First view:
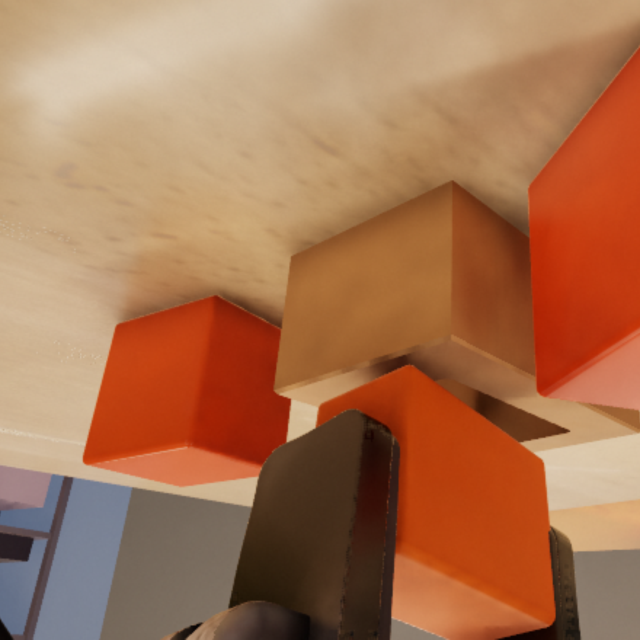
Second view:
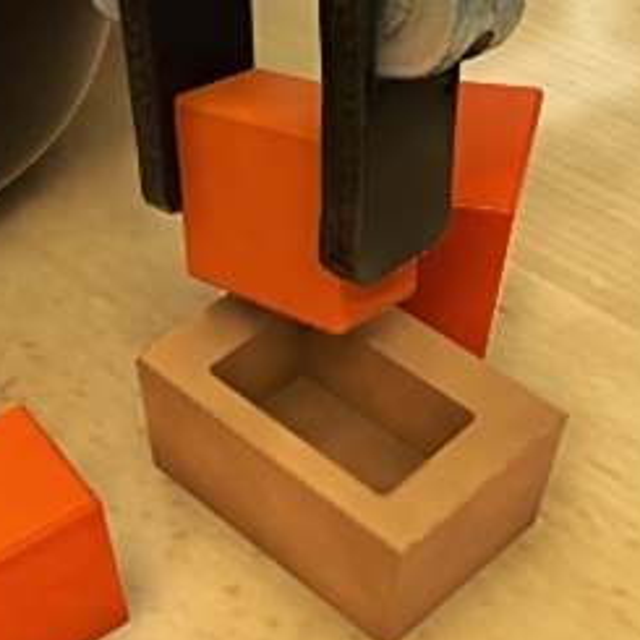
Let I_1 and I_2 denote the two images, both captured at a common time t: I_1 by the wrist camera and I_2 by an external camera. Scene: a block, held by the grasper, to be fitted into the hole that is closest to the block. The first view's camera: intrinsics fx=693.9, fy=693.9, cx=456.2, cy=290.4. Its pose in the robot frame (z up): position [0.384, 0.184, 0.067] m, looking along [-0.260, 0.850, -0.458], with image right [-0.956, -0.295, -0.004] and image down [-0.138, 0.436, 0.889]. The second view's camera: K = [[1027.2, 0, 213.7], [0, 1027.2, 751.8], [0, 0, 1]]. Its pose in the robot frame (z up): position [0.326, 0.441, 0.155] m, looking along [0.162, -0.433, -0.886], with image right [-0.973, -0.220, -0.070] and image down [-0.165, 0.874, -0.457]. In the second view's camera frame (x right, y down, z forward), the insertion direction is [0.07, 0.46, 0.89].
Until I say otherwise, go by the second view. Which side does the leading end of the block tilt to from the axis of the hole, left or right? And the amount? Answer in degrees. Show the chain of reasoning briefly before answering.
Leading end at (298, 286)
20 mm back along its center line: (293, 157)
If it were straight, that would be at (298, 173)
The difference has a component of 5.7 px left
At about 6.51 px/mm, that's 5.7 / 6.51 = 0.9 mm
Its tail end leans asin(0.9 / 20) = 3° that way, so its leading end points right
Answer: right, 3°
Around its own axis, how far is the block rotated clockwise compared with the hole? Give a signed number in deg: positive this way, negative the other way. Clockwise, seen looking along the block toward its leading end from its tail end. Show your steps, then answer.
Across its leading end, its midline runs from (256, 307) to (337, 266)
Matched to the hole, that would run from (256, 307) to (337, 266)
So it's rolled about 0°
Answer: 0
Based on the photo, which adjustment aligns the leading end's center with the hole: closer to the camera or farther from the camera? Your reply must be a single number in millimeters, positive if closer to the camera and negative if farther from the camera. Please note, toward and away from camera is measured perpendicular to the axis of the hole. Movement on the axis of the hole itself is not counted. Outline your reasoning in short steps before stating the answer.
The second view: leading end at (298, 286), hole at (339, 393)
The first view: leading end at (438, 432), hole at (467, 419)
Let g be the gap along the axis, d the offset away from the second view's camera, and s the offset to the right in the second view
s ≈ -7.4 mm
In the second view it looks 17.1 mm out along the axis: 0.72 g + 0.69 d + 0.02 s = 17.1
In the first view it looks 2.1 mm out along the axis: 0.96 g - 0.28 d + 0.04 s = 2.1
Solving: g = 7.5 mm, d = 17.2 mm
Answer: 17.2
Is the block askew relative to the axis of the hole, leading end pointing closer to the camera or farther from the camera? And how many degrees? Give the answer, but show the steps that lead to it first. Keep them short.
If it were straight, the block would be seen about 52° from end-on
It's seen about 66° from end-on
Its tail end leans 66 - 52 = 14° farther from the camera, so its leading end points closer to the camera
Answer: closer, 14°
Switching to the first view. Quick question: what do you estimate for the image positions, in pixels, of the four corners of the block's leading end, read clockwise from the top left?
(315, 401), (408, 357), (548, 459), (461, 489)
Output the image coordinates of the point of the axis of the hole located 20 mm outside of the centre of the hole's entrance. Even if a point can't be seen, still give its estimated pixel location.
(467, 526)
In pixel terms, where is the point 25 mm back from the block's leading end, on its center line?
(433, 587)
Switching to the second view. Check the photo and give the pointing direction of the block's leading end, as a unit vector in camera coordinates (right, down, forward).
[0.10, 0.67, 0.74]
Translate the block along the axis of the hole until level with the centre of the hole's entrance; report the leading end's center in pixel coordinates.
(298, 323)
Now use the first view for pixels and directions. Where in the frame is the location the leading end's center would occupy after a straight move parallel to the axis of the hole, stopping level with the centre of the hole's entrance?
(439, 388)
